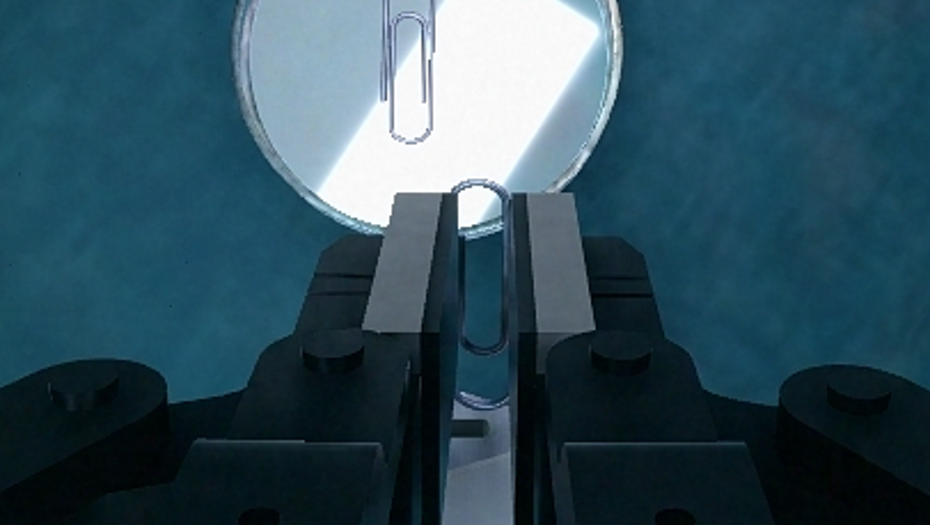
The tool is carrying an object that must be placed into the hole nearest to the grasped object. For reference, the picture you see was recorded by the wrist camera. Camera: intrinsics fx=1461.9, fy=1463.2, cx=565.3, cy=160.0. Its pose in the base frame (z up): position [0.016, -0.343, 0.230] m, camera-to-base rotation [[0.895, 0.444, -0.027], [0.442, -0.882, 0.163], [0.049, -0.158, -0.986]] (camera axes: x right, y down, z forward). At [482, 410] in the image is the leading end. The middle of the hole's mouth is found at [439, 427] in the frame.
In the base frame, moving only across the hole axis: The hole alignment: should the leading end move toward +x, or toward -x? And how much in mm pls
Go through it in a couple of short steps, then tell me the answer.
Move to the right ≈ -4.9 mm, along [0.89, 0.45, -0.02]
Move away from the viewer ≈ -1.6 mm, along [-0.23, 0.42, -0.88]
x: -4.9 × 0.89 + -1.6 × -0.23 = -4.0 mm
Answer: 4.0 mm -x
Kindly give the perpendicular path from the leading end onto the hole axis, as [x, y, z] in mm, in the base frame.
[-4.0, -2.9, 1.5]
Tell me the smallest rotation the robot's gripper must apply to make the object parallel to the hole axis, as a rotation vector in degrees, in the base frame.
[0, 0, 0]
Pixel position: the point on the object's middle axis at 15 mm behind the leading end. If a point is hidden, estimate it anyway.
[482, 291]
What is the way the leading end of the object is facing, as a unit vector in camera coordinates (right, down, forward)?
[-0.02, 0.94, 0.34]
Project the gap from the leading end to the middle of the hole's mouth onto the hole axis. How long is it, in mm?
1.3 mm
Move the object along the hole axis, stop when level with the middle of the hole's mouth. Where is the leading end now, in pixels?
[482, 420]
